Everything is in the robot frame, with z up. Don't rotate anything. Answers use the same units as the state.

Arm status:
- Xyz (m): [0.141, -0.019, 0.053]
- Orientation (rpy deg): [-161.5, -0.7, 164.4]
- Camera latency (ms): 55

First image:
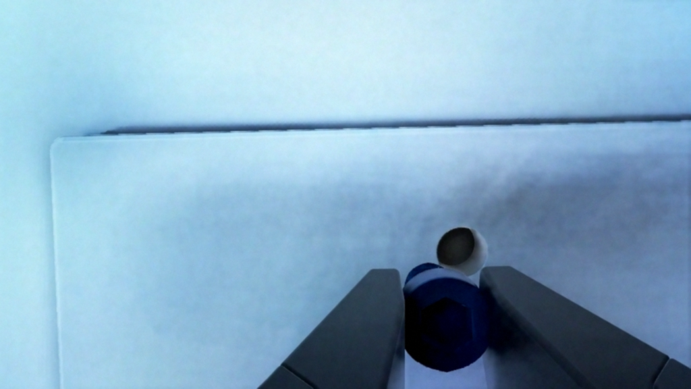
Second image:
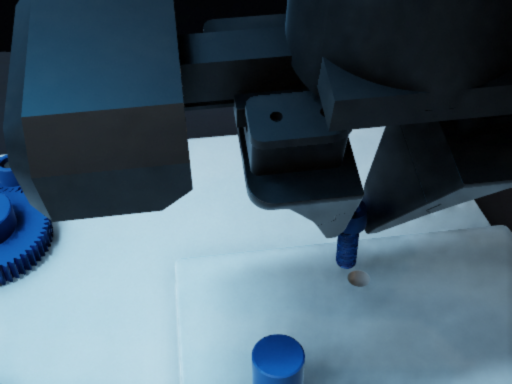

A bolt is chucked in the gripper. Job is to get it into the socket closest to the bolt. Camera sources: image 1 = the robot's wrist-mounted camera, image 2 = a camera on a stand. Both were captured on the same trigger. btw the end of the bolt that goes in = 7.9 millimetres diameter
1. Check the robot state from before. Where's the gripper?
[0.141, -0.019, 0.053]
